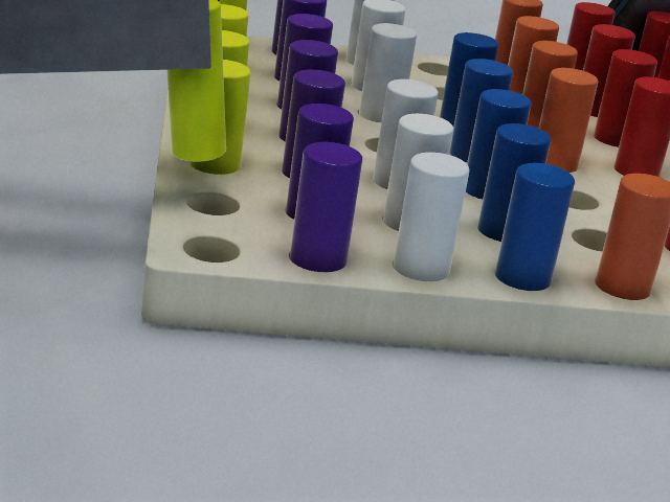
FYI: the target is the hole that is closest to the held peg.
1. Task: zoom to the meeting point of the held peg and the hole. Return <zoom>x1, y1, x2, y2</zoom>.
<zoom>90, 80, 290, 280</zoom>
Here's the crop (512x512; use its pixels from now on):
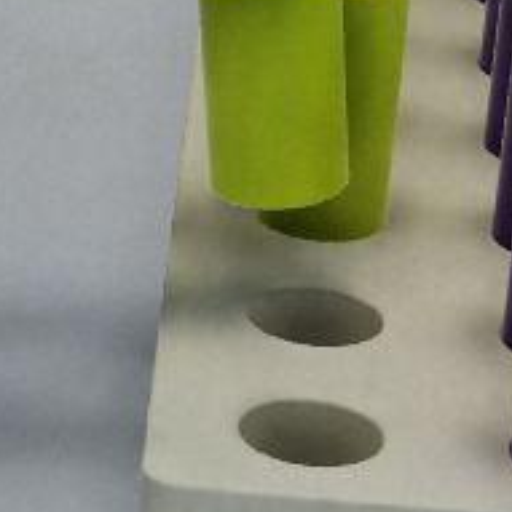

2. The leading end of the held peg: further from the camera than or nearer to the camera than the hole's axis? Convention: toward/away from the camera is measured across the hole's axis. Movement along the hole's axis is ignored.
further

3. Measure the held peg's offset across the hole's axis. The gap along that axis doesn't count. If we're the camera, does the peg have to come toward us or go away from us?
toward us

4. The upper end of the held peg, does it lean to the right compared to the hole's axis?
no

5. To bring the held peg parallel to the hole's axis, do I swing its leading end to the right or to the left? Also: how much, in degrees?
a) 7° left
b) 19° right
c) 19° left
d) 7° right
a

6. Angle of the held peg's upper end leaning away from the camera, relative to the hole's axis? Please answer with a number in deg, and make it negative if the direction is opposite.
-1

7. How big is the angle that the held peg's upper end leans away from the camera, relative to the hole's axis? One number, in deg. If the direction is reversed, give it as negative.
-1

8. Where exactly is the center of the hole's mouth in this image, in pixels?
(315,315)

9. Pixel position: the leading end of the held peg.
(279,183)

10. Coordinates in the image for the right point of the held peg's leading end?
(349,182)

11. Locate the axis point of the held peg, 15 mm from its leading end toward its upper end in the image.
(272,47)

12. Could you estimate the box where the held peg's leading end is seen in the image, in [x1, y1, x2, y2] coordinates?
[209, 156, 348, 211]

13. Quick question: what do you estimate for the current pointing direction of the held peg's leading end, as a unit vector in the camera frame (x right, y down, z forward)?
[0.00, 0.89, 0.46]

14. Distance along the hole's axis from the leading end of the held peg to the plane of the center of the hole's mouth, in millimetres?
11.9 mm

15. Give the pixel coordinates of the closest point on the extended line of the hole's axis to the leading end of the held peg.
(326,210)

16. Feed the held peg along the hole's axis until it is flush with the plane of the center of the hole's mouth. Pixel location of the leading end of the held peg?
(269,287)
